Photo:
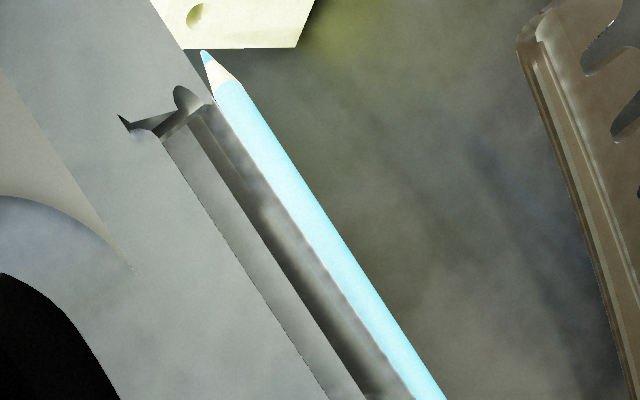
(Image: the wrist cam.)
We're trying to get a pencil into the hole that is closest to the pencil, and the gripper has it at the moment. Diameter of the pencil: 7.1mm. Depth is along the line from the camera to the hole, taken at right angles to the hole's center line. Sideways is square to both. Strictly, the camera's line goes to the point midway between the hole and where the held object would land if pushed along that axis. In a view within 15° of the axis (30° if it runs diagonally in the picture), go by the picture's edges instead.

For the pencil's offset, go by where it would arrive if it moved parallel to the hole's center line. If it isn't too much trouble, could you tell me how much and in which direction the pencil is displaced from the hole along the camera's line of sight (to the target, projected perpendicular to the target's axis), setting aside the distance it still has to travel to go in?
2.9 mm away from the camera
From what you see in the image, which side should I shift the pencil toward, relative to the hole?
The right
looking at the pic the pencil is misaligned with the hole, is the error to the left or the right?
to the left
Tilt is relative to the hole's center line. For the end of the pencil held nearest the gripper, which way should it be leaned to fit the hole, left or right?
right
